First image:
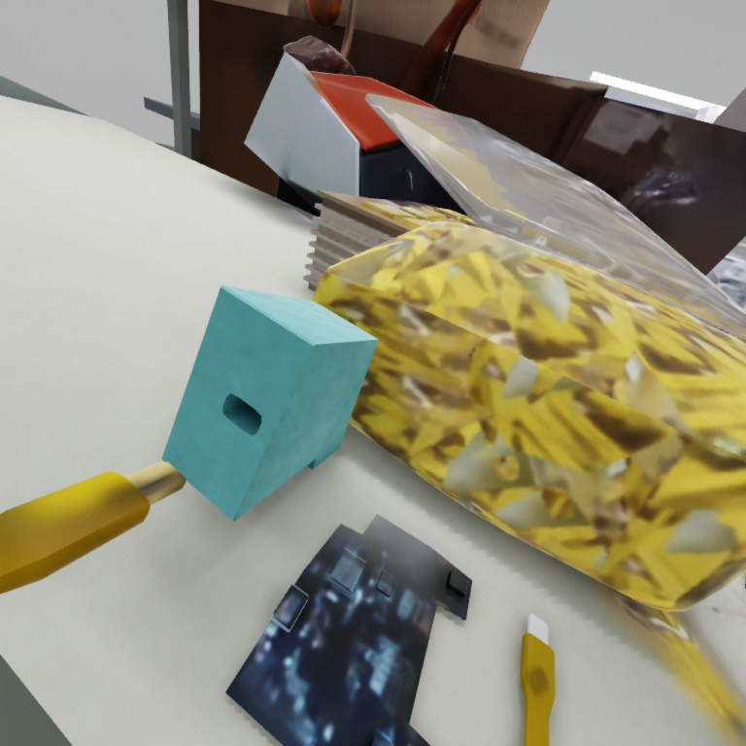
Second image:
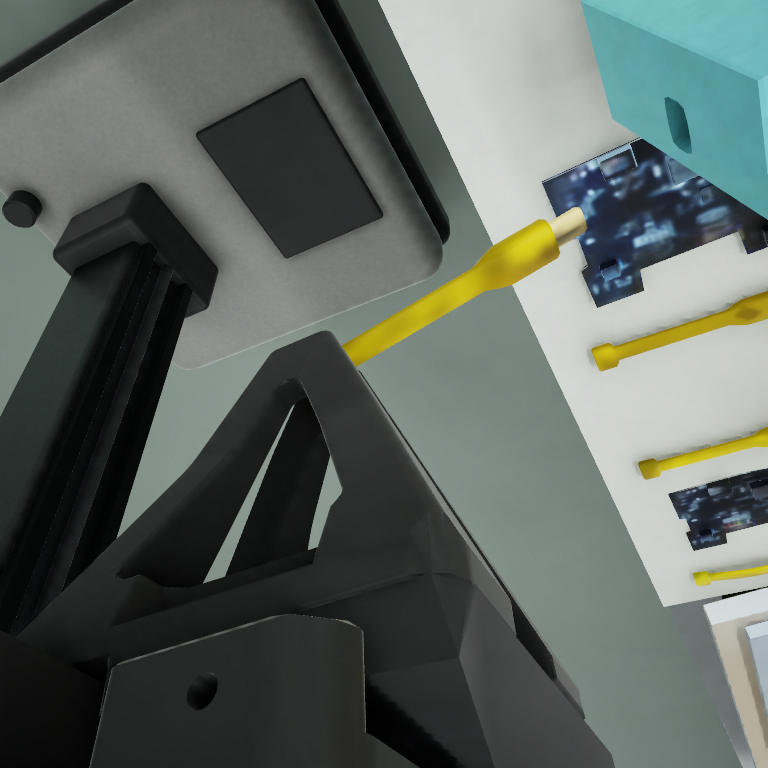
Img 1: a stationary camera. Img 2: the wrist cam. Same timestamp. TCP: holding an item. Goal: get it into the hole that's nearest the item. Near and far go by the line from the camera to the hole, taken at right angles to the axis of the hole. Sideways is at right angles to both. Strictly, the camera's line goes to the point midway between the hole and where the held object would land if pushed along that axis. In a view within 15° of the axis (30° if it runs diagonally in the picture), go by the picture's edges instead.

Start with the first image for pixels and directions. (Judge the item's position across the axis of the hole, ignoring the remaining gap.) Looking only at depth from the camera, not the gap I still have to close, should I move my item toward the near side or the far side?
Toward the far side.
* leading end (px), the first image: [175, 472]
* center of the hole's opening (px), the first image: [241, 414]
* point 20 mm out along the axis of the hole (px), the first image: [162, 442]
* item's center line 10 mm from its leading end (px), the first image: [108, 504]
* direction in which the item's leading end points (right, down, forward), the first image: [0.35, -0.15, 0.93]
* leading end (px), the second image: [583, 217]
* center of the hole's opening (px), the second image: [678, 126]
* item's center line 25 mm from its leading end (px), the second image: [474, 282]
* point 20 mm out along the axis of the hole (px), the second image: [586, 183]
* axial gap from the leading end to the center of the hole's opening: 22.6 mm
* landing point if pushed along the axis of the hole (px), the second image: [683, 156]
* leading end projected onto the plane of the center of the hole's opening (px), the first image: [263, 432]
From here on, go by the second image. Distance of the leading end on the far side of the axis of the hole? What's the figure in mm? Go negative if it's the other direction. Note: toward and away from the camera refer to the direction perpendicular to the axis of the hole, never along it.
4.8
